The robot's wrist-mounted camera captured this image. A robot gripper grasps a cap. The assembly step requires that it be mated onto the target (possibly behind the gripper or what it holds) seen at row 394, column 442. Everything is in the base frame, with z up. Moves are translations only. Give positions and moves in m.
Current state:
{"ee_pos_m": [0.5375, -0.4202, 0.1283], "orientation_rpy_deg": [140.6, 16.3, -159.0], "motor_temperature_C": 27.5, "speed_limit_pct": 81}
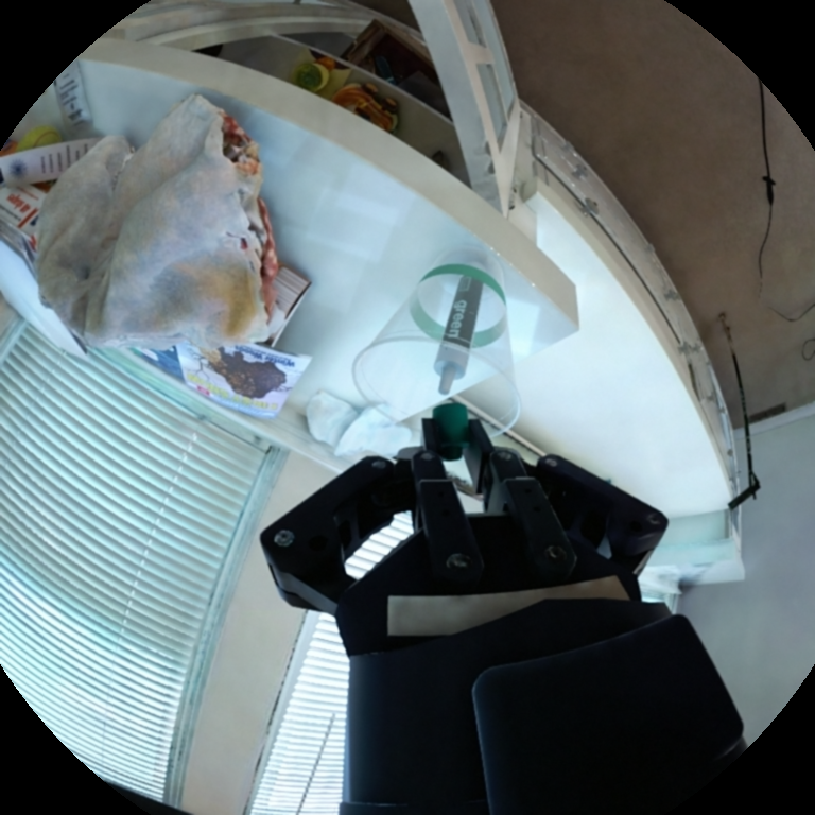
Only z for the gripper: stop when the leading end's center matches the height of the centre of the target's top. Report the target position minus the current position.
[0.0000, 0.0000, -0.0043]
